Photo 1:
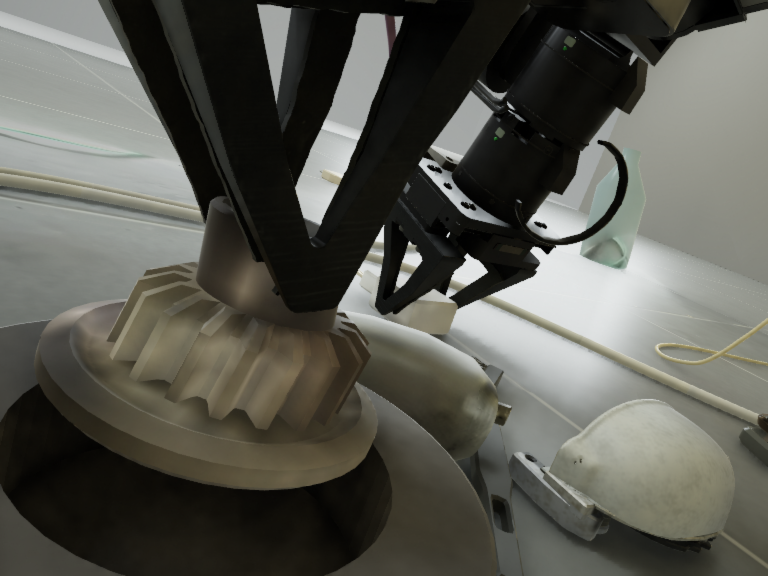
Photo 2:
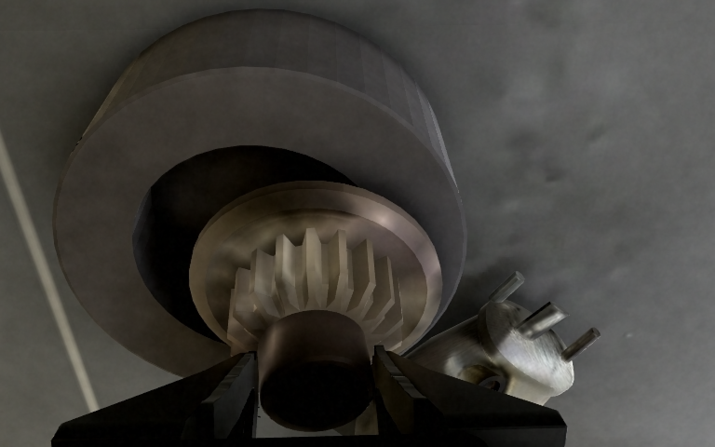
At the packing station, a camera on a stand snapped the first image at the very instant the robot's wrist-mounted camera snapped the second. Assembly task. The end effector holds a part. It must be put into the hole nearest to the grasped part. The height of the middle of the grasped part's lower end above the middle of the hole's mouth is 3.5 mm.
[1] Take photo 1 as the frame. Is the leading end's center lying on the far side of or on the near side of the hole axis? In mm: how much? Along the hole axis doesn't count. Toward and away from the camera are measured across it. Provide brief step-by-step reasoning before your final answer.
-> Photo 1: leading end at (217, 391), hole at (215, 445)
Photo 2: leading end at (317, 279), hole at (264, 260)
Let g be the gap along the axis, d the offset away from photo 1's camera, and s the offset to the right in photo 1
s ≈ -3.1 mm
In photo 1 it looks 12.1 mm out along the axis: 0.85 g + 0.53 d + 0.01 s = 12.1
In photo 2 it looks 17.5 mm across the axis (right is positive): 0.95 d - 0.31 s = 17.5
Solving: g = 3.4 mm, d = 17.4 mm
Final answer: 17.4 mm to the far side

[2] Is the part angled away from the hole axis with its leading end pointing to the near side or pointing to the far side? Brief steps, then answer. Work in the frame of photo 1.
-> Leading end at (217, 391)
30 mm back along its center line: (258, 279)
If it were straight, that would be at (251, 278)
The difference has a component of 1.1 px to the far side
At about 1.27 px/mm, that's 1.1 / 1.27 = 0.9 mm
Its tail end leans asin(0.9 / 30) = 2° that way, so its leading end points to the near side
Final answer: Near side

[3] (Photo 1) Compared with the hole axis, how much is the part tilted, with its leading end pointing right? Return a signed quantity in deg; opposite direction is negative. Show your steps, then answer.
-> Leading end at (217, 391)
30 mm back along its center line: (258, 279)
If it were straight, that would be at (251, 278)
The difference has a component of 7.2 px right
At about 4.4 px/mm, that's 7.2 / 4.4 = 1.6 mm
Its tail end leans asin(1.6 / 30) = 3° that way, so its leading end points left
Final answer: -3

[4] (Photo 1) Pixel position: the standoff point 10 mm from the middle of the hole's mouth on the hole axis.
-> (228, 405)

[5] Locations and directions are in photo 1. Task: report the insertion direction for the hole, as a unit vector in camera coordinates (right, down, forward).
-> [-0.33, 0.91, 0.25]

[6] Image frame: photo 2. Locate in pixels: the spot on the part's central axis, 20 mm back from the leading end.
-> (316, 326)

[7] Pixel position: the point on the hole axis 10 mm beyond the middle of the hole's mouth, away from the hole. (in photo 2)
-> (262, 280)

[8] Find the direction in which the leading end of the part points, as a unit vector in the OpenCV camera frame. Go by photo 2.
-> [-0.04, -0.63, 0.77]

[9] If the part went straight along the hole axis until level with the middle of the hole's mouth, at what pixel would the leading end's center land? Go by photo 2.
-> (317, 272)

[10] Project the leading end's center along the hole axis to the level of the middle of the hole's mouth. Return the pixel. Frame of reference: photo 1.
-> (213, 404)

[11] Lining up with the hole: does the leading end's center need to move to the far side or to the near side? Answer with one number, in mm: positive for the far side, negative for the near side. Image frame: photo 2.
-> -3.6

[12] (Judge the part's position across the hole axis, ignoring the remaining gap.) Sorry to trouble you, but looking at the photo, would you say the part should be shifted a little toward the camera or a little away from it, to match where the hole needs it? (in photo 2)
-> toward
